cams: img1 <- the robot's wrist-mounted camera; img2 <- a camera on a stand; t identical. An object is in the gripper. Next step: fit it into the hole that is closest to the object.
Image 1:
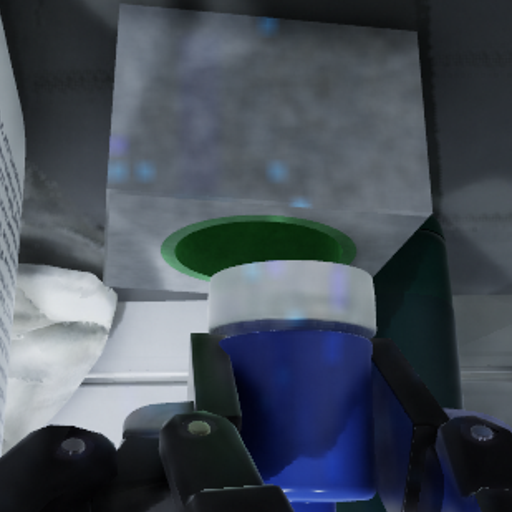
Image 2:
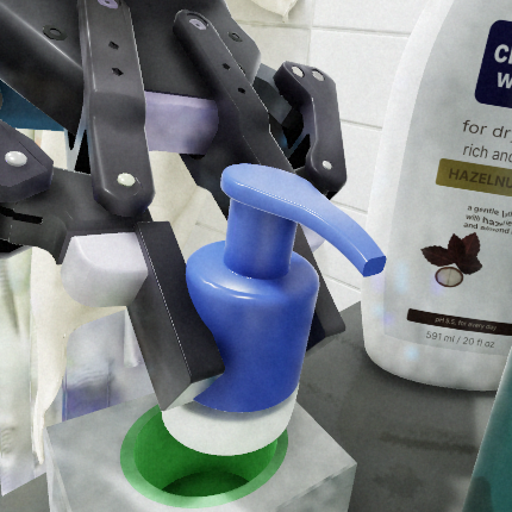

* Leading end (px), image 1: [290, 282]
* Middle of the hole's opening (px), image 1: [257, 254]
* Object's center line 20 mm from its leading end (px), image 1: [292, 381]
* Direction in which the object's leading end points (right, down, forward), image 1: [0.01, -0.96, 0.28]
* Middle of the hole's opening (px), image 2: [208, 438]
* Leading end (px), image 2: [229, 405]
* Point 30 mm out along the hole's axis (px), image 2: [215, 337]
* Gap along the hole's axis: 6.5 mm
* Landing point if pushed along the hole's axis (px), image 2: [227, 424]
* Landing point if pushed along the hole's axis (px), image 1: [289, 252]
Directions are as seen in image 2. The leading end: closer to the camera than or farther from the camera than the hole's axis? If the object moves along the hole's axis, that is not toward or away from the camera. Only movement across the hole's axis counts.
Farther
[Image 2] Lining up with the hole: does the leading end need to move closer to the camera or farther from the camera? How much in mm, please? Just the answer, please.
4.8 mm closer
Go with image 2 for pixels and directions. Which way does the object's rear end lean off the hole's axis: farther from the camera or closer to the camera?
Closer
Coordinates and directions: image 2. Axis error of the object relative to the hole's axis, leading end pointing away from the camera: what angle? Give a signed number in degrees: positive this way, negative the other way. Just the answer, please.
4
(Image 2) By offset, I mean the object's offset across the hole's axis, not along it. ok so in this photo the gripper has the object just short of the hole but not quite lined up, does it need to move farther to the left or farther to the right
farther to the left
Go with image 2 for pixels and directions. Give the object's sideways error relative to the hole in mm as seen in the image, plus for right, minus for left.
+4.5 mm
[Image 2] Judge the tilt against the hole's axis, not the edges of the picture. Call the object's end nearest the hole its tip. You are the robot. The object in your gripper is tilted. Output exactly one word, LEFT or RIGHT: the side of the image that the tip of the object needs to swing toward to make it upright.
RIGHT
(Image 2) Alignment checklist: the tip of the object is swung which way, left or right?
left
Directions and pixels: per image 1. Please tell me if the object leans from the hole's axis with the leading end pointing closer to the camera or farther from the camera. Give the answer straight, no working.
Closer
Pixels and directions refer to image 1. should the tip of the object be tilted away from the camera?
yes
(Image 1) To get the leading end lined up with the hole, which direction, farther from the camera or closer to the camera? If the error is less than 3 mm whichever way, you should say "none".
none
